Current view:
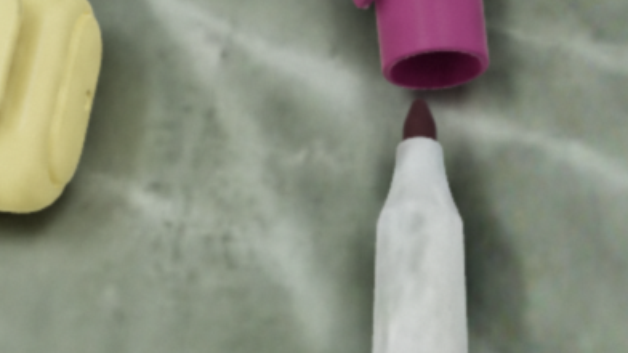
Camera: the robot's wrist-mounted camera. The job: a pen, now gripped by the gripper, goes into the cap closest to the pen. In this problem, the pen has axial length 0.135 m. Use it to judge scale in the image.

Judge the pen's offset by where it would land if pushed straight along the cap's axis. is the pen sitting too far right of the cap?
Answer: no

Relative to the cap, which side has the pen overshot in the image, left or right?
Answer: Left

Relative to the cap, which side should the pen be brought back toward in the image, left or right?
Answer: Right

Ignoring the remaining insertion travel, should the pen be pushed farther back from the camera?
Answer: Yes.

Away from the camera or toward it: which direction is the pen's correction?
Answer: Away from the camera.

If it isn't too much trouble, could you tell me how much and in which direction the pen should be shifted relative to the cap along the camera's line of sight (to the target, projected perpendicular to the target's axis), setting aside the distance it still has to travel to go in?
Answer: 3.5 mm away from the camera

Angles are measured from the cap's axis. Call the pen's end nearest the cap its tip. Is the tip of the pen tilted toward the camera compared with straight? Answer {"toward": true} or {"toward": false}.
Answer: {"toward": false}

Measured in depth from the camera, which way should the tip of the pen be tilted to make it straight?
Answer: Toward the camera

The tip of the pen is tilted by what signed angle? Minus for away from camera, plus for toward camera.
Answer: -14°

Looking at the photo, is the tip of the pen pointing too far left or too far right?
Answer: It's pointing too far right.
